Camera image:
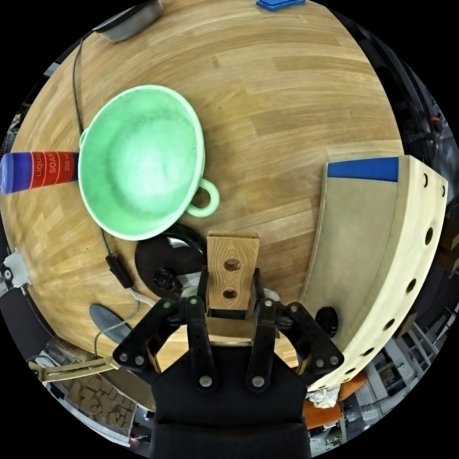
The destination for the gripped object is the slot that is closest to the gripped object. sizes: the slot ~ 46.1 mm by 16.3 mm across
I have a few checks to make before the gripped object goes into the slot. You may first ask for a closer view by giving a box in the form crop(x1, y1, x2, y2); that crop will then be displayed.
crop(120, 160, 290, 330)
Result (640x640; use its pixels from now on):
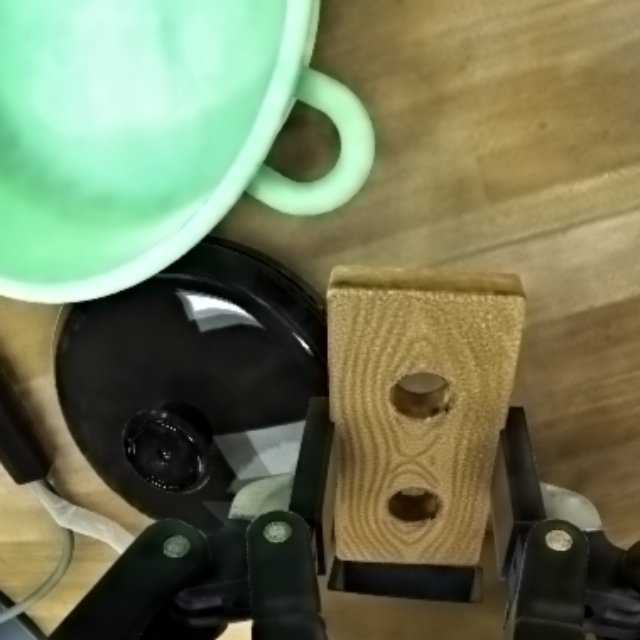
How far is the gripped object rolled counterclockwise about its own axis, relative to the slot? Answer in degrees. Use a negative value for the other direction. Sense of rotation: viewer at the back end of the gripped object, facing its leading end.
+4.7
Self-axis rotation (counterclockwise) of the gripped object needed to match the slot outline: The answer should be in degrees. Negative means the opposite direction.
-4.7
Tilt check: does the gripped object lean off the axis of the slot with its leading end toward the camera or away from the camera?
Away
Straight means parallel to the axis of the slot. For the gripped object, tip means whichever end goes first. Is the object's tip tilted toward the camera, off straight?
No.
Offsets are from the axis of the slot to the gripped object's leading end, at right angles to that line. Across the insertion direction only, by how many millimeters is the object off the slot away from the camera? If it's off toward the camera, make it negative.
-17.5 mm
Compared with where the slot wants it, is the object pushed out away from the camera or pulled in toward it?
Pulled in
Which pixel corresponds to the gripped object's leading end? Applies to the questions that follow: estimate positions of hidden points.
(407, 550)
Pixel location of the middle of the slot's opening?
(406, 579)
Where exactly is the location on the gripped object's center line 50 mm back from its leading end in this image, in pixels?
(417, 424)
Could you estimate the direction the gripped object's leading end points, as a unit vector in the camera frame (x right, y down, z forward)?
[-0.05, 0.89, 0.45]
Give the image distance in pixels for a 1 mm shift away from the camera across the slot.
2.1
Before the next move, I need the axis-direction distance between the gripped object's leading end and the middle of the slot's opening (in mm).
30.4 mm
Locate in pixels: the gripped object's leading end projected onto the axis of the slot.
(411, 513)
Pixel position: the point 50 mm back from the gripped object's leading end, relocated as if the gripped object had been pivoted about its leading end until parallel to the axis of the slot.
(416, 404)
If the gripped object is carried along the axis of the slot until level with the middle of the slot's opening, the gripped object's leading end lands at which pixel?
(403, 617)
